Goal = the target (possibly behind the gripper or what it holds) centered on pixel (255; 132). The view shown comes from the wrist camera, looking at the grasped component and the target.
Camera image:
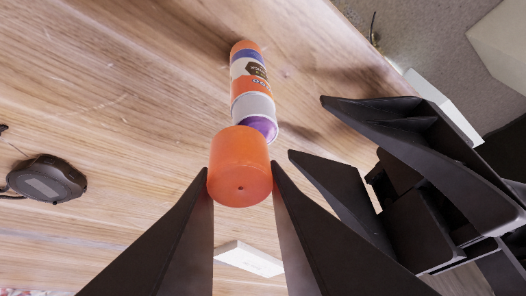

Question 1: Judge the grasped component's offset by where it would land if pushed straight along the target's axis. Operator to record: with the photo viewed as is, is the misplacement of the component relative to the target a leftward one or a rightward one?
Leftward
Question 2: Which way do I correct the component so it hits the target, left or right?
right
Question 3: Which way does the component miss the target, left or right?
left
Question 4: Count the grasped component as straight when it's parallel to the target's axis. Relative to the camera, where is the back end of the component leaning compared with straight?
Toward the camera
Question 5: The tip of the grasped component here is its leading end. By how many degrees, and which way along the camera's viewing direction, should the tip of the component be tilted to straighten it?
6° toward the camera
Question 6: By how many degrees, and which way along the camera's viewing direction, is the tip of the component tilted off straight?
6° away from the camera
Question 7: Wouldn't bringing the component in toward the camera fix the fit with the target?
No
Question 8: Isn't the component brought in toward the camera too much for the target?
Yes
